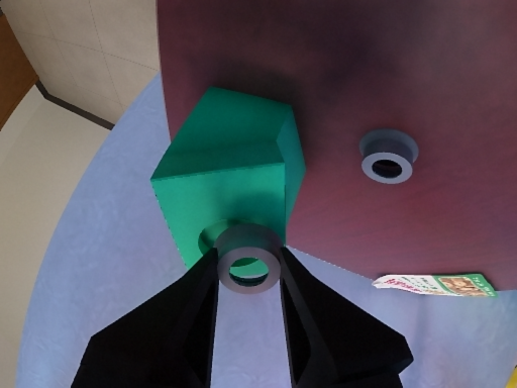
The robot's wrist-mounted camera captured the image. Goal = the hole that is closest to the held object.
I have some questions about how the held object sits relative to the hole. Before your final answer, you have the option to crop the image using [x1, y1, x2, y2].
[130, 150, 330, 350]
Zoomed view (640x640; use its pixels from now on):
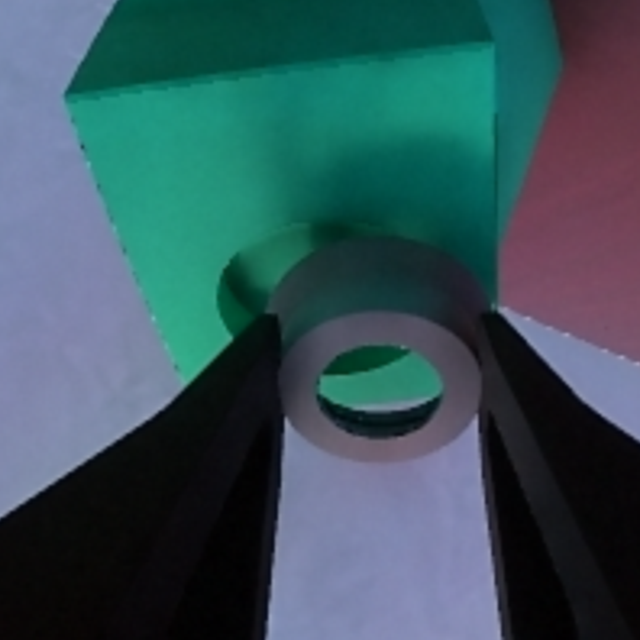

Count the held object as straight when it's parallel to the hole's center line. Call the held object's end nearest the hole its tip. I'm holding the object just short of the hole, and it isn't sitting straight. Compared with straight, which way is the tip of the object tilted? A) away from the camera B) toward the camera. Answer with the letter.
A

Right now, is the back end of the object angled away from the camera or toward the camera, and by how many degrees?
Toward the camera, 12.5 degrees
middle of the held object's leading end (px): [379, 334]
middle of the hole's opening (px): [330, 306]
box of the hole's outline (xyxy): [217, 220, 444, 375]
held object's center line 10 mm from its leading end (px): [379, 372]
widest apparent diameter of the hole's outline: 227 px
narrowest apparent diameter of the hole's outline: 154 px
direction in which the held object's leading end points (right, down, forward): [-0.03, -0.38, 0.92]
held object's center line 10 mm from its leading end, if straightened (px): [383, 381]
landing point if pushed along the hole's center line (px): [377, 306]
